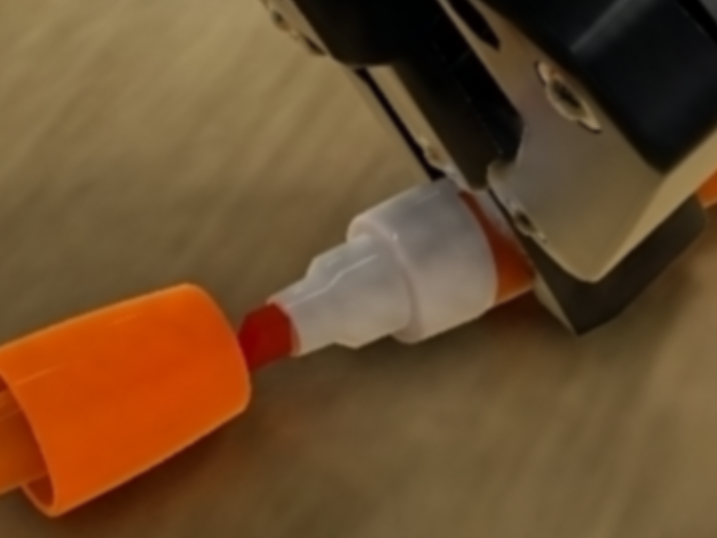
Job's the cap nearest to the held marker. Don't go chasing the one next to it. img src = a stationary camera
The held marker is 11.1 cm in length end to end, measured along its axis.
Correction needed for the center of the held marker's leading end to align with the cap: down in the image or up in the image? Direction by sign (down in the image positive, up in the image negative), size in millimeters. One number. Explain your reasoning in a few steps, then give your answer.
Leading end at [236, 355], cap at [215, 346]
Gap along the axis ≈ 2.6 mm
Pushed straight in, it lands at [215, 365]
Its miss has a component of 16.7 px down in the image
Scale that way ≈ 9.23 px/mm
Offset = 16.7 / 9.23 = 1.8 mm
Answer: -1.8

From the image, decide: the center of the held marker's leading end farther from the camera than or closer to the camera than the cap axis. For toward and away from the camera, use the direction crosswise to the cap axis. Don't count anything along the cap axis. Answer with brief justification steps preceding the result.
Leading end at [236, 355], cap at [215, 346]
Gap along the axis ≈ 2.6 mm
Pushed straight in, it lands at [215, 365]
Its miss has a component of 7.3 px farther from the camera
Scale that way ≈ 2.96 px/mm
Offset = 7.3 / 2.96 = 2.5 mm
Answer: Farther
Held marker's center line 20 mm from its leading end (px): [388, 284]
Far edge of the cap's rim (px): [198, 354]
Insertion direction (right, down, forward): [-0.79, 0.37, -0.49]
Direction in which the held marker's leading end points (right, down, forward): [-0.79, 0.38, -0.48]
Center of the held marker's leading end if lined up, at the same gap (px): [236, 337]
